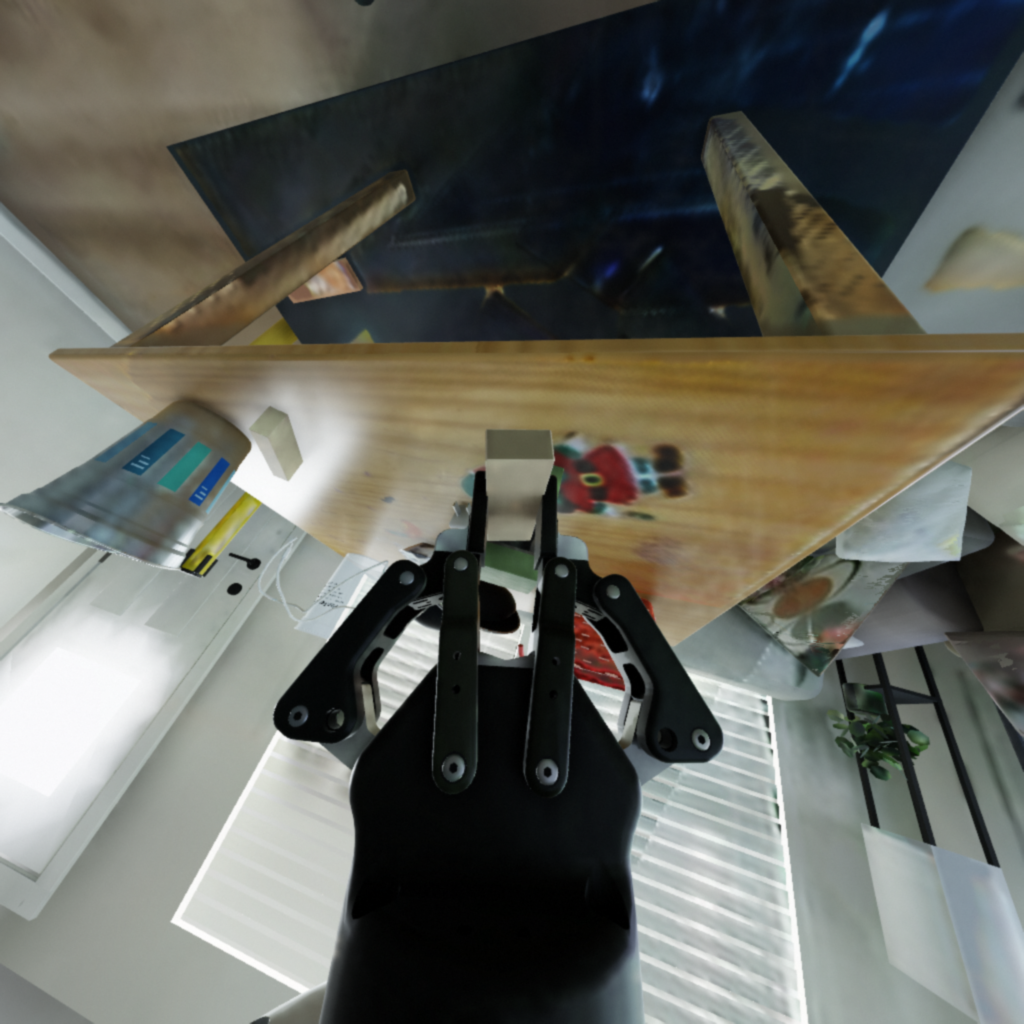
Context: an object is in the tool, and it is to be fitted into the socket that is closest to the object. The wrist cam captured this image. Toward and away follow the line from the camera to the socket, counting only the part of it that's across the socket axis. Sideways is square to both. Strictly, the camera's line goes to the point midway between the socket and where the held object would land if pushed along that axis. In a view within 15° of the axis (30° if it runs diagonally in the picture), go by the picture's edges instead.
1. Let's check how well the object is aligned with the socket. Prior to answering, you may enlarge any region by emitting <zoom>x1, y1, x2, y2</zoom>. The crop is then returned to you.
<zoom>420, 400, 600, 580</zoom>
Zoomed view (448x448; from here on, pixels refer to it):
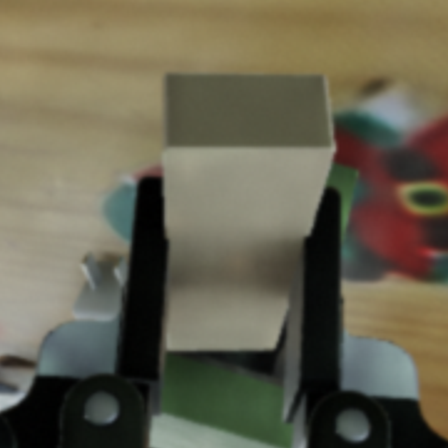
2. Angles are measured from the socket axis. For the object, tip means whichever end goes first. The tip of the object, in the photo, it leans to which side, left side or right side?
right
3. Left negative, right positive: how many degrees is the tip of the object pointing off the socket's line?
6°
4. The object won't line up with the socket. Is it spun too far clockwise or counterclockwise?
It's spun 17° too far counterclockwise.
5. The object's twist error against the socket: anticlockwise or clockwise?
The twist error is anticlockwise.
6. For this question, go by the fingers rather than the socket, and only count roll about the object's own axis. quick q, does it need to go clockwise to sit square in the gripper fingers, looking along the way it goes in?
yes
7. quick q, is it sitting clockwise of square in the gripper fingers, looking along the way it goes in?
no
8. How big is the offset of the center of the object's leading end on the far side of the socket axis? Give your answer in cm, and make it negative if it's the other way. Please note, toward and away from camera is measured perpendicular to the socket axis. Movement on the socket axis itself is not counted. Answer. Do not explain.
-0.3
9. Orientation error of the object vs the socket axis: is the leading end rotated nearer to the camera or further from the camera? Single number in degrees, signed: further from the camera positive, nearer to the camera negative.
2
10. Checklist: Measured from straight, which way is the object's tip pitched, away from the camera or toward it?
The tip is pitched 2° away from the camera.
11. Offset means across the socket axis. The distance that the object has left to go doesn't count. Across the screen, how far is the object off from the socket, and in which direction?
5 mm to the left
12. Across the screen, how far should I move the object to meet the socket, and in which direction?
5 mm to the right
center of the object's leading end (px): (220, 322)
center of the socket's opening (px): (239, 334)
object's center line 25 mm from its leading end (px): (227, 271)
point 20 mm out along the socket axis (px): (256, 298)
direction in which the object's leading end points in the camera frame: [-0.06, 0.45, 0.89]
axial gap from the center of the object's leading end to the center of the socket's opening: 0.9 cm
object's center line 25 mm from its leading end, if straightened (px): (240, 271)
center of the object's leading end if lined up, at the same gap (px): (247, 318)
